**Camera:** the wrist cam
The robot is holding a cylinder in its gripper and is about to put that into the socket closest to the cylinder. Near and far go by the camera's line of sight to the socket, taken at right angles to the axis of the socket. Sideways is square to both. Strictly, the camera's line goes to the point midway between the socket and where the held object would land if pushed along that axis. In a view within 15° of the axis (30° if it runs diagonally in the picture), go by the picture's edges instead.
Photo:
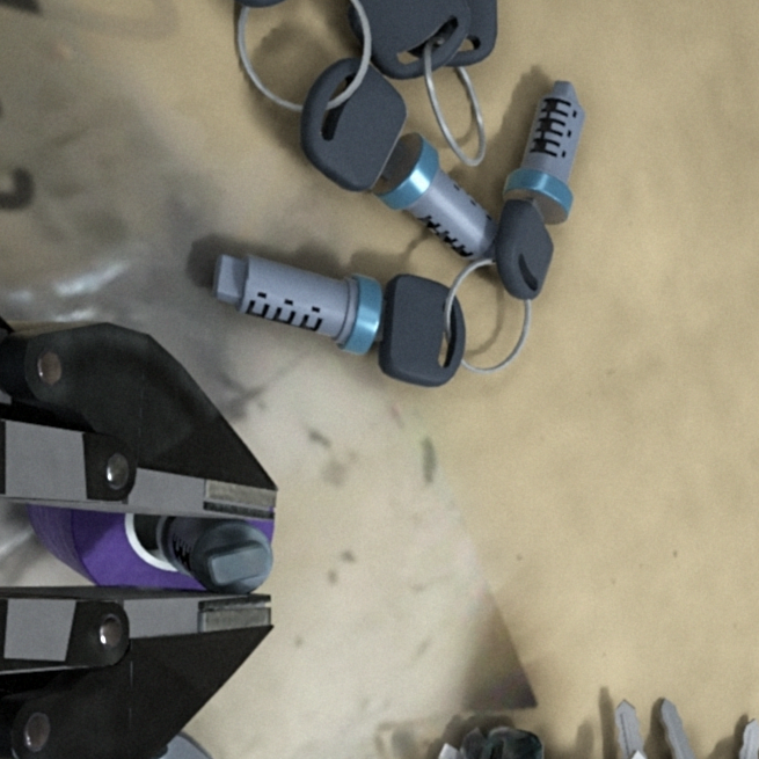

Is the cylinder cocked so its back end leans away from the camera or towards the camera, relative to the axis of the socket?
Towards
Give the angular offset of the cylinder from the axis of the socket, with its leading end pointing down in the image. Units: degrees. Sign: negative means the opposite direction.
-4
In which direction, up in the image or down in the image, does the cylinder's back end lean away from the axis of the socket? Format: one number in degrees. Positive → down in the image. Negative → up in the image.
4
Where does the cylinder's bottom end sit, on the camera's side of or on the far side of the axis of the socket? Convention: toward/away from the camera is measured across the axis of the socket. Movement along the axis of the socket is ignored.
Far side
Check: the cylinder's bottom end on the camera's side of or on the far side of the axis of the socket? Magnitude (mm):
3.2 mm to the far side
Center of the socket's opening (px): (179,522)
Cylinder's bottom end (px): (200,534)
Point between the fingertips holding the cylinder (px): (184,553)
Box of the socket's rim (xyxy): [132, 479, 224, 564]
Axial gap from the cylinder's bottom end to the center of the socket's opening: 2.9 mm
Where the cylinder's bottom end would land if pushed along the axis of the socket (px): (195,532)
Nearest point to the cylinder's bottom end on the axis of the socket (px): (184,524)
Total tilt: 6 deg
